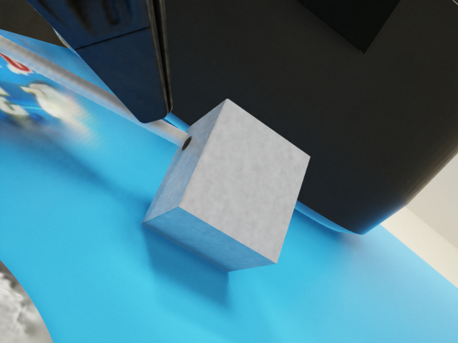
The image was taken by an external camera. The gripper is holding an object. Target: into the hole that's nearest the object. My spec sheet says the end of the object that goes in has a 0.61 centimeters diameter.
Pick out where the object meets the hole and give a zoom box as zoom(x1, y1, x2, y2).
zoom(110, 70, 220, 180)
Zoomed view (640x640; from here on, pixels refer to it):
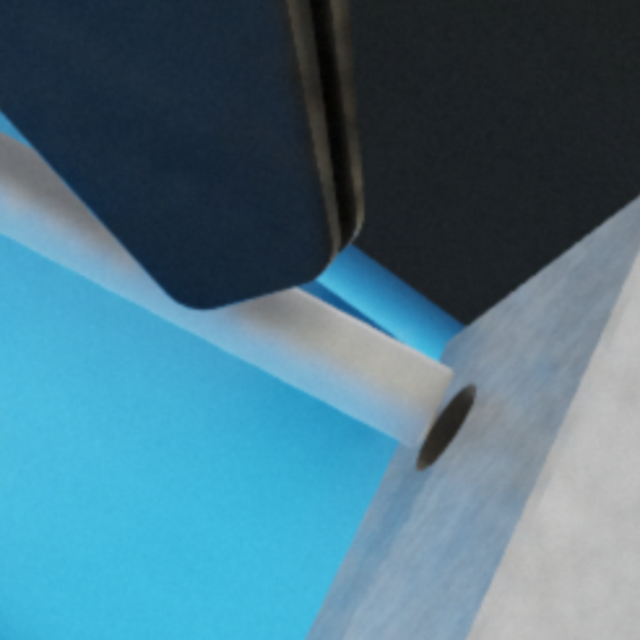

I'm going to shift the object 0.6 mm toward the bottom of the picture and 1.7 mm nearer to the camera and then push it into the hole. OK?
No. Tilt the object's rear end 5.0° toward the top of the picture and 13.0° nearer to the camera, pivoting on its leading end. Then make that move, and guide it straight in.
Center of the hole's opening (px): (446, 427)
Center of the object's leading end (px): (436, 410)
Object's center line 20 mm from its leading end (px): (171, 271)
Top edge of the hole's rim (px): (474, 382)
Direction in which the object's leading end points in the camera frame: [0.88, 0.46, 0.11]
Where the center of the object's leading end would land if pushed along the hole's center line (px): (446, 416)
